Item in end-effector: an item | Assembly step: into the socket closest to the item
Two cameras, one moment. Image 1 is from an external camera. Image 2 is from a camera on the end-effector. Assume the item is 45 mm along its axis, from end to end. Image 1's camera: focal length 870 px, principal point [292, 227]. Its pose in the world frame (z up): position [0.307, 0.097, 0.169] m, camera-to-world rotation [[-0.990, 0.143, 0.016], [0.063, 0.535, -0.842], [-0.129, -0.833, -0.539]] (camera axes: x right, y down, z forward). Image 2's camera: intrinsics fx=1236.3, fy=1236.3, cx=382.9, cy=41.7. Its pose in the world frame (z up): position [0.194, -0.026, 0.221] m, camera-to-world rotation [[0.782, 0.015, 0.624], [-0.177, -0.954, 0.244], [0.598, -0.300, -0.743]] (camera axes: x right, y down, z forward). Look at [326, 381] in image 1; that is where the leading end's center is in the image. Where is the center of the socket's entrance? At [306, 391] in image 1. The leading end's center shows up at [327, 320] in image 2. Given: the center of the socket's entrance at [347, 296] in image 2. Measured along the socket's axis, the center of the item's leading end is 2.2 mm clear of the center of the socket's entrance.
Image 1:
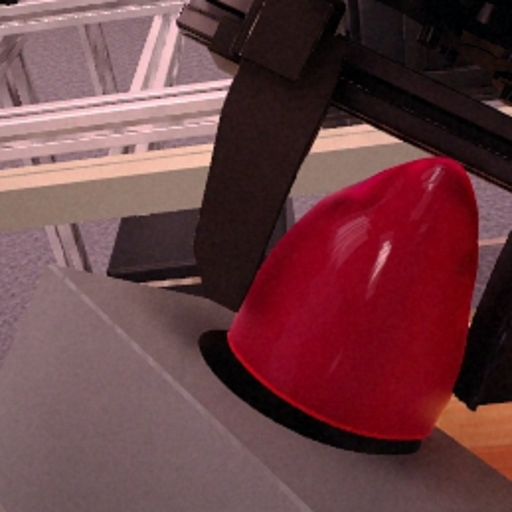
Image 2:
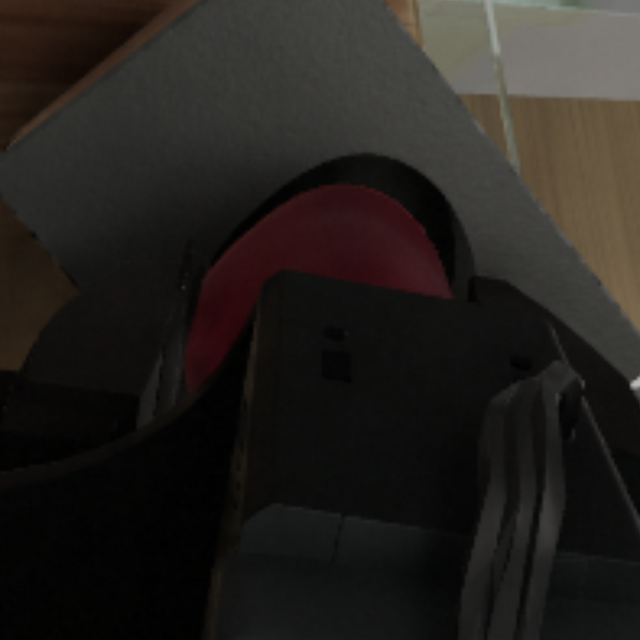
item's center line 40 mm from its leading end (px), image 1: [426, 181]
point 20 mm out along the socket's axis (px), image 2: [355, 340]
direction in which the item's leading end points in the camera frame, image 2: [-0.08, -0.09, 0.99]
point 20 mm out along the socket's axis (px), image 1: [356, 290]
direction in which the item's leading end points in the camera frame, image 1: [-0.43, 0.89, 0.13]

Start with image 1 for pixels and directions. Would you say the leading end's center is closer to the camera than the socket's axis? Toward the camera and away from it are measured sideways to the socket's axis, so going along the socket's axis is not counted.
no

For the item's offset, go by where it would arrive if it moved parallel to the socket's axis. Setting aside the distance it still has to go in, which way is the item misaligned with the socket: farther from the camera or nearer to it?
Farther

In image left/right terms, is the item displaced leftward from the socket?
No

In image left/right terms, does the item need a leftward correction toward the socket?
Yes

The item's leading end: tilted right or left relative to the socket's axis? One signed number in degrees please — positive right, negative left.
-0.4
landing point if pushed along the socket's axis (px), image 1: [321, 392]
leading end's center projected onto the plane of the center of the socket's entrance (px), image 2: [326, 315]
